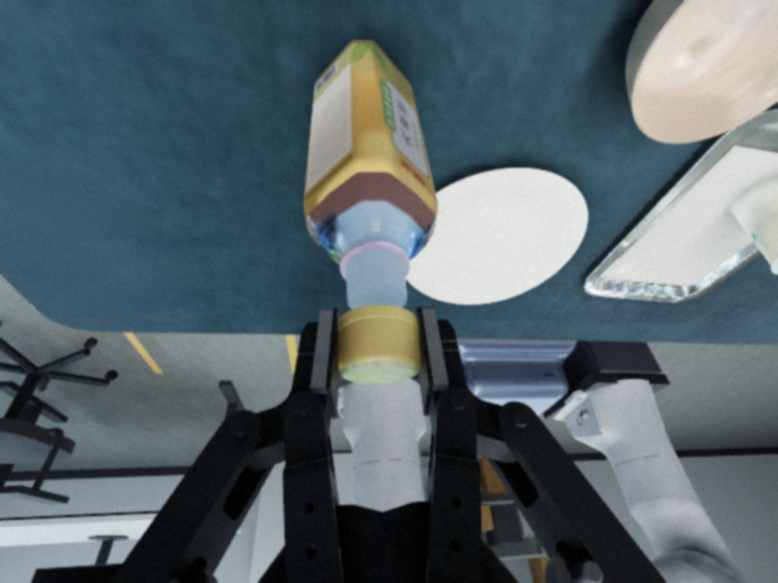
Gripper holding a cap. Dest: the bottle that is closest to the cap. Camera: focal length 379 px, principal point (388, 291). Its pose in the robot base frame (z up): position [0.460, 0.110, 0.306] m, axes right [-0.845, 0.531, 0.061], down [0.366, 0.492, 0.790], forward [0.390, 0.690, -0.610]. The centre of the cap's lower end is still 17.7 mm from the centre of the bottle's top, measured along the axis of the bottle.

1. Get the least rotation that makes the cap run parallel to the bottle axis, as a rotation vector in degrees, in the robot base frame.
[6, -5, 0]
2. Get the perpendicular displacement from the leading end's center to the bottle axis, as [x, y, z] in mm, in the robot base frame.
[4.6, 8.0, 0.0]
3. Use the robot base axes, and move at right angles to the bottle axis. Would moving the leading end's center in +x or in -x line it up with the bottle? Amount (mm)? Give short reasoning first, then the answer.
Move right ≈ 0.4 mm, along [-0.85, 0.53, 0.00]
Move away from the camera ≈ 9.2 mm, along [0.53, 0.85, 0.00]
x: 0.4 × -0.85 + 9.2 × 0.53 = 4.5 mm
=> +x, 4.5 mm
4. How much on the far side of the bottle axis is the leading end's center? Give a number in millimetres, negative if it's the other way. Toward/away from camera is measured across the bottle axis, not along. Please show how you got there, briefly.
Leading end at (377, 322), bottle at (377, 301)
Gap along the axis ≈ 17.7 mm
Pushed straight on, it lands at (375, 288)
Its miss has a component of 12.5 px toward the camera
Scale that way ≈ 1.36 px/mm
Offset = 12.5 / 1.36 = 9.2 mm
=> -9.2
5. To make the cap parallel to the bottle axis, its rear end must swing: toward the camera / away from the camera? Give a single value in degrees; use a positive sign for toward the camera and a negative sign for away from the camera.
8
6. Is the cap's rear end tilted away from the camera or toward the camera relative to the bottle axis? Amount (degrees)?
Away, 8°
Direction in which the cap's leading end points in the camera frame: [-0.05, -0.87, 0.50]
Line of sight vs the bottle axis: 54°
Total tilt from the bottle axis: 8°
